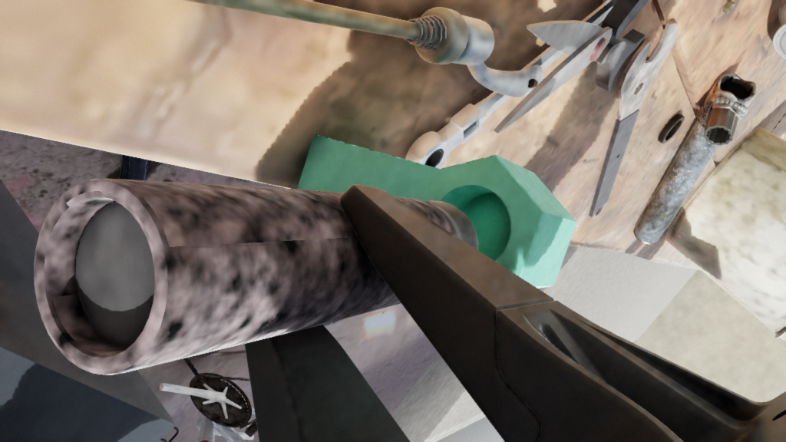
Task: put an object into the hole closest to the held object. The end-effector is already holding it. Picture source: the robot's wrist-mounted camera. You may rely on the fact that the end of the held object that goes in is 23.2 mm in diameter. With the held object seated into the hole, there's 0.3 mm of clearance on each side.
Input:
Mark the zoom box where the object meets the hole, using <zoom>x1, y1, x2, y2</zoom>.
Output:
<zoom>190, 52, 580, 442</zoom>
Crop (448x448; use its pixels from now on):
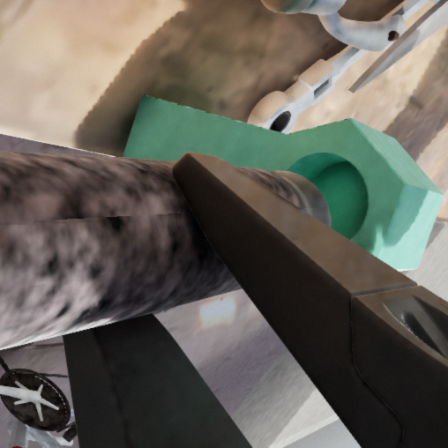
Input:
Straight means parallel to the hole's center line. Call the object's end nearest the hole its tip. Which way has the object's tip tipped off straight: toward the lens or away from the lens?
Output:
Away from the lens, by 2°.
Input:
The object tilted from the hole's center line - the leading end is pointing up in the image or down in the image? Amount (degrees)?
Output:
up, 4°
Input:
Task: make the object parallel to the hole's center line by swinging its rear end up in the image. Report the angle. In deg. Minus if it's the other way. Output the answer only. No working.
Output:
4
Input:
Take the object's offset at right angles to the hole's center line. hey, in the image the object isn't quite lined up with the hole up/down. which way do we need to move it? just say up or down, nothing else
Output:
up
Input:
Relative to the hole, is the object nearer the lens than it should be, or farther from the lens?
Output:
Nearer
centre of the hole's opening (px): x=320, y=201
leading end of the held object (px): x=283, y=222
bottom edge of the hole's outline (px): x=314, y=250
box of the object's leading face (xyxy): [237, 170, 333, 274]
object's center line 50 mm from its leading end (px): x=156, y=232
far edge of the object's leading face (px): x=237, y=215
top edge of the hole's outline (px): x=327, y=151
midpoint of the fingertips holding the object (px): x=131, y=224
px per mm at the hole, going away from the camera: 3.9
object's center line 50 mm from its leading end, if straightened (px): x=151, y=209
